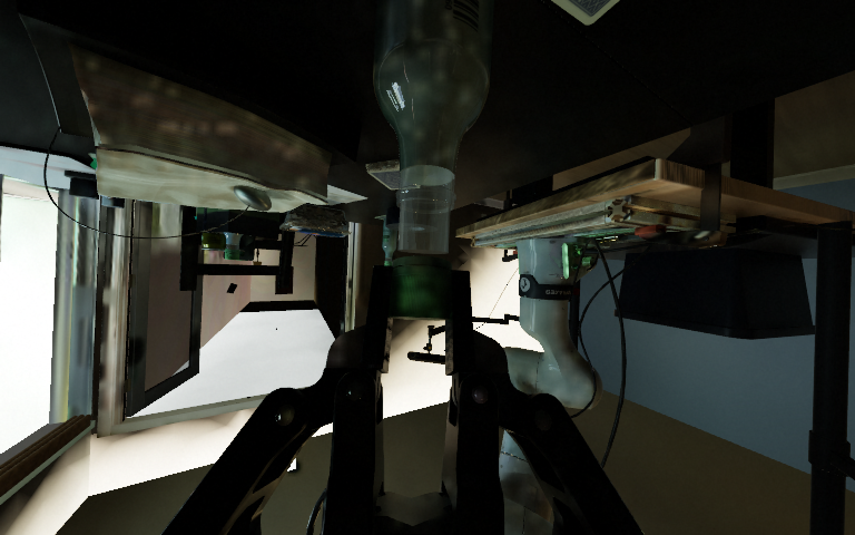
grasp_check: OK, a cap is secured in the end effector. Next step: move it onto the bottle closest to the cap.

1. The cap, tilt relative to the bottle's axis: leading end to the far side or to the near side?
Far side

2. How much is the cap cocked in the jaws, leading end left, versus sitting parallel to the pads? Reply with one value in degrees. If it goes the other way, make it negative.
0

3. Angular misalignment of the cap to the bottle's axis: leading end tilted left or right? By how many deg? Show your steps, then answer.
Leading end at (422, 264)
20 mm back along its center line: (419, 312)
If it were straight, that would be at (420, 311)
The difference has a component of 0.1 px left
At about 2.44 px/mm, that's 0.1 / 2.44 = 0.0 mm
Its rear end leans asin(0.0 / 20) = 0° that way
Answer: 0°
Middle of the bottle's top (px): (423, 252)
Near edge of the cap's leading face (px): (422, 255)
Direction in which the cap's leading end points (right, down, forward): [0.04, -0.97, 0.25]
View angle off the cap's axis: 75°
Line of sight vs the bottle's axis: 86°
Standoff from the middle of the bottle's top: 5.0 mm
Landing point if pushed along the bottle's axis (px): (422, 252)
